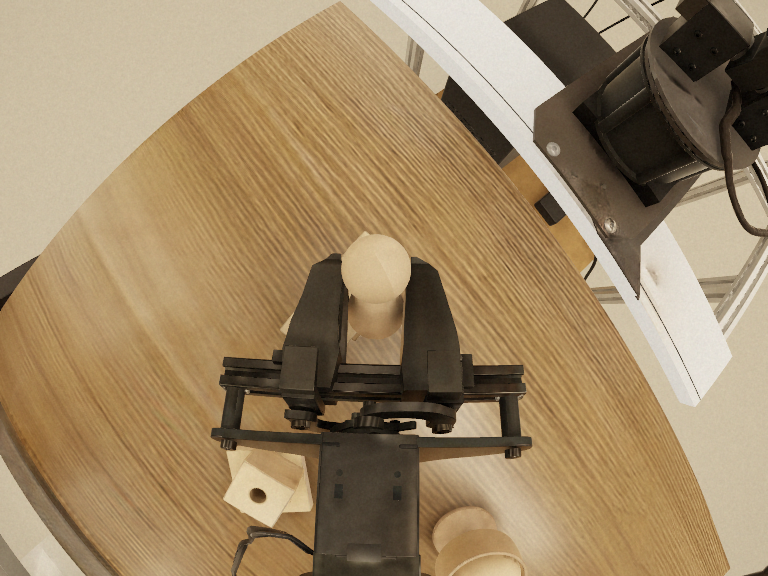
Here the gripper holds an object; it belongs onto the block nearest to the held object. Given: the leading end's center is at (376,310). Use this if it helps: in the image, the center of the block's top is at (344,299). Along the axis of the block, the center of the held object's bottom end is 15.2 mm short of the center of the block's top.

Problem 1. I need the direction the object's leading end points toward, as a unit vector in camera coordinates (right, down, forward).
[-0.02, 0.30, 0.95]
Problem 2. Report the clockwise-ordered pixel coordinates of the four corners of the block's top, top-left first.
(364,229), (411,269), (324,370), (278,329)
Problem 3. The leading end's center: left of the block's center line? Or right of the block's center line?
Right
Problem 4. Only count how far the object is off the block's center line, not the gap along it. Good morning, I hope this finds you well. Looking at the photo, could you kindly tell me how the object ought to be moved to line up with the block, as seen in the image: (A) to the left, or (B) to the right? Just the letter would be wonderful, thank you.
A
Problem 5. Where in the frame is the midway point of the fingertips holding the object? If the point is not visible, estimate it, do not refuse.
(376,273)
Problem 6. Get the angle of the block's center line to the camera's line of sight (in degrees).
4
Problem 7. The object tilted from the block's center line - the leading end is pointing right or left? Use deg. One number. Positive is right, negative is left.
0
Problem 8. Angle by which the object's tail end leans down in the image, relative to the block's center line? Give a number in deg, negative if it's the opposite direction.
-15
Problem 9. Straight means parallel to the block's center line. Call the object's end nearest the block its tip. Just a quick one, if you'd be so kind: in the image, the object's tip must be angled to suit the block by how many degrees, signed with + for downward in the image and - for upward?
-15°
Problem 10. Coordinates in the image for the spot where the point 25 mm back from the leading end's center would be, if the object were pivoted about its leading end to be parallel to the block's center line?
(376,312)
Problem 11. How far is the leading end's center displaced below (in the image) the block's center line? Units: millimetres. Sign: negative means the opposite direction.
4.6
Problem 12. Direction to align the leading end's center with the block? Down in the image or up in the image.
Up
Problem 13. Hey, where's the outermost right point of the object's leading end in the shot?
(405,310)
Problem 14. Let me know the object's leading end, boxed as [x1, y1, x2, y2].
[346, 283, 405, 339]
